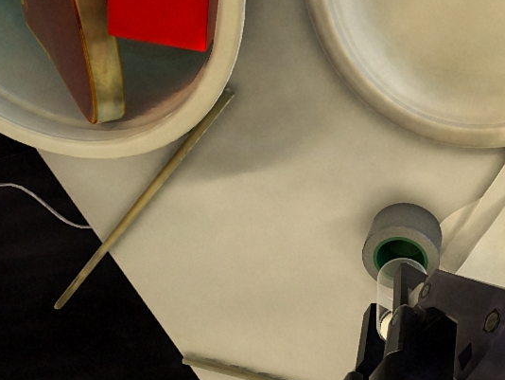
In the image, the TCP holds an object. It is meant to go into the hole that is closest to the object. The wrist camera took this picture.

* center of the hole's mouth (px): (400,260)
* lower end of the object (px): (402,280)
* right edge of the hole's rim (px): (424,265)
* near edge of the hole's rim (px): (404,240)
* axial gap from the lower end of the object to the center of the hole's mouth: 22 mm
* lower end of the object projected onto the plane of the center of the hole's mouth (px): (408,253)
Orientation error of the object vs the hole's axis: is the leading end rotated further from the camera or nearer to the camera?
further
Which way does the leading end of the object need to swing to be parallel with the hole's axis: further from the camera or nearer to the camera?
nearer
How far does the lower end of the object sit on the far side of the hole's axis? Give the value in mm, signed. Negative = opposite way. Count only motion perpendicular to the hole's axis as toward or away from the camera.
-6
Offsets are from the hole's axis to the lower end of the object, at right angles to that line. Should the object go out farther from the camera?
Yes
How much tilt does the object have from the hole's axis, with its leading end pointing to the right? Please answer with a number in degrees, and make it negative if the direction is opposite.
-6
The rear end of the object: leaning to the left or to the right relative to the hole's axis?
right
